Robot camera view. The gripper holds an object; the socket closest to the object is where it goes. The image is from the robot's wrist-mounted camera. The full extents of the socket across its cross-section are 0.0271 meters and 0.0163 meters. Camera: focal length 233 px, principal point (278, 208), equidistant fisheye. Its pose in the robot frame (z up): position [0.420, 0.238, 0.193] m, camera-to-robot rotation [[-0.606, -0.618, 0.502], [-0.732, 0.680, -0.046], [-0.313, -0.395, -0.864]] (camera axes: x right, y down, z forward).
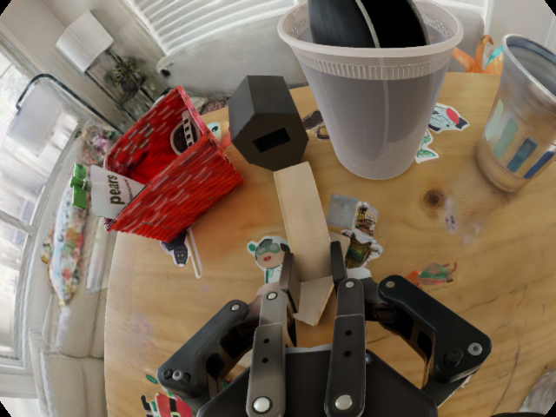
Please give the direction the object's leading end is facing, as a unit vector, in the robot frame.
[0.84, -0.50, 0.20]

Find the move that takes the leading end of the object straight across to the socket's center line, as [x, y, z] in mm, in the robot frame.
[4.1, 7.7, 3.1]

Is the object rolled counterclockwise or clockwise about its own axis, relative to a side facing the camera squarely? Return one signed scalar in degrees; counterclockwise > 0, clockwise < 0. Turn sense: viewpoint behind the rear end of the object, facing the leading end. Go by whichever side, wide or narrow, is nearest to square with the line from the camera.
+7

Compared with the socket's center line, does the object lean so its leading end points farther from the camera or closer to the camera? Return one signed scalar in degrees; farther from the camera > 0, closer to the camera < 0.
-12

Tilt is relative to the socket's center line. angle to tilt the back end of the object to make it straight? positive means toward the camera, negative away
+12°

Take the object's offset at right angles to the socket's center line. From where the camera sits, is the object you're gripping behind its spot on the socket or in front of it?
Behind

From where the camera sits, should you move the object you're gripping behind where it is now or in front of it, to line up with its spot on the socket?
In front

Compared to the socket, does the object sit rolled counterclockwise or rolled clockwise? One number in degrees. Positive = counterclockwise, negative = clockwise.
-2

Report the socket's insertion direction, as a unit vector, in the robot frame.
[0.88, -0.47, 0.00]

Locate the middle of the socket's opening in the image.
(271, 140)

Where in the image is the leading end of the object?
(292, 170)

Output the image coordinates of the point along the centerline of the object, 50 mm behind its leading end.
(309, 239)

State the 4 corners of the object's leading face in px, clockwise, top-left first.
(272, 171), (307, 160), (311, 168), (278, 178)

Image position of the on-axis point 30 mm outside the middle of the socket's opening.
(279, 170)

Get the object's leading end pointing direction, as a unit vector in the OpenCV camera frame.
[-0.20, -0.94, 0.28]

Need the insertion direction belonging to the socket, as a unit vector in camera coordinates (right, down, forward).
[-0.19, -0.87, 0.46]

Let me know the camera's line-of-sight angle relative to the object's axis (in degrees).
66°

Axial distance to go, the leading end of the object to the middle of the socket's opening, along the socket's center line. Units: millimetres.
31.6 mm

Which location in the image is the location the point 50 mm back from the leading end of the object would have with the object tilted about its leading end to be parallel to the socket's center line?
(310, 235)

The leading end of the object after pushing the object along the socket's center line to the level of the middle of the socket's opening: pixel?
(283, 139)

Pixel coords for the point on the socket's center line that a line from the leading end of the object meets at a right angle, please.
(279, 172)
